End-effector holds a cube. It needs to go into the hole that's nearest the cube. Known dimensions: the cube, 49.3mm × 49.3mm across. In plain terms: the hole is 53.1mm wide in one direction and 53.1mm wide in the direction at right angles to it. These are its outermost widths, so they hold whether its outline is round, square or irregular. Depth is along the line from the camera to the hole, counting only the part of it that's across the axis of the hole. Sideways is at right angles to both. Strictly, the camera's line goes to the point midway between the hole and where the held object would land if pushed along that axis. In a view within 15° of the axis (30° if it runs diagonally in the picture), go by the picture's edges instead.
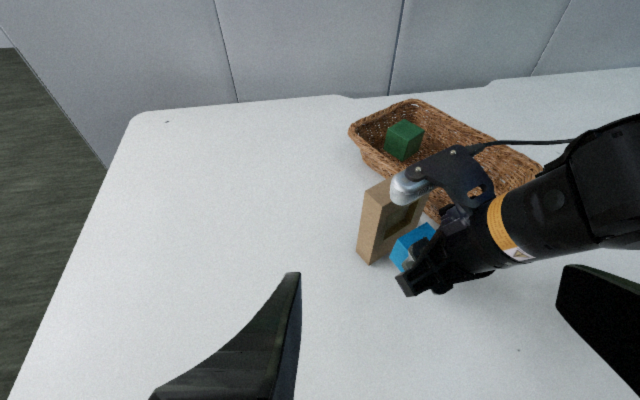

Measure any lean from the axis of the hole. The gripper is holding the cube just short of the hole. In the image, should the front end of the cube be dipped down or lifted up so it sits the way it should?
down

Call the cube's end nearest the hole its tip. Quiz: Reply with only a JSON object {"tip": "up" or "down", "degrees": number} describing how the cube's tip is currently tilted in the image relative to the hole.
{"tip": "up", "degrees": 5.1}

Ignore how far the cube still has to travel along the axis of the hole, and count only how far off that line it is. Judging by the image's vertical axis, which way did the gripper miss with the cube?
Down

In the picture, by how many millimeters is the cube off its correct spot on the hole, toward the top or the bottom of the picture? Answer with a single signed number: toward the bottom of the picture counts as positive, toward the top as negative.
+12.6 mm

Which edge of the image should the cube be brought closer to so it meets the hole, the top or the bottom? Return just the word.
top
